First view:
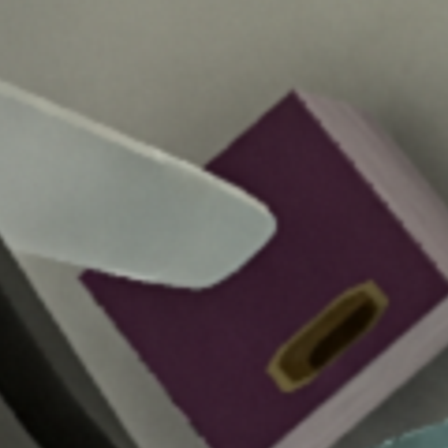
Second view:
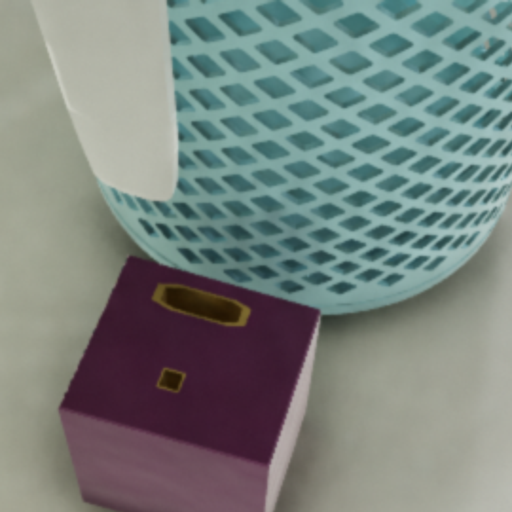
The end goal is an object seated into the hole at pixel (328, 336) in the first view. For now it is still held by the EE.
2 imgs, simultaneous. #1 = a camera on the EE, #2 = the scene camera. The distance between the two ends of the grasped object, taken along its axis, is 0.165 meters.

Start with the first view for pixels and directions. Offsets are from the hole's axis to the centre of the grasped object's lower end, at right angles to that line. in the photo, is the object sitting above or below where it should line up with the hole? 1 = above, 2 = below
1
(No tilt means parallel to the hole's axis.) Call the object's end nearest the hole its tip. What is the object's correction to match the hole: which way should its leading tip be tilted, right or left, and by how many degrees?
Left, 7 degrees
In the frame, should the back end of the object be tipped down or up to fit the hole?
down
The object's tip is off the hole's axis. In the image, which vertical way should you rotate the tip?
Up
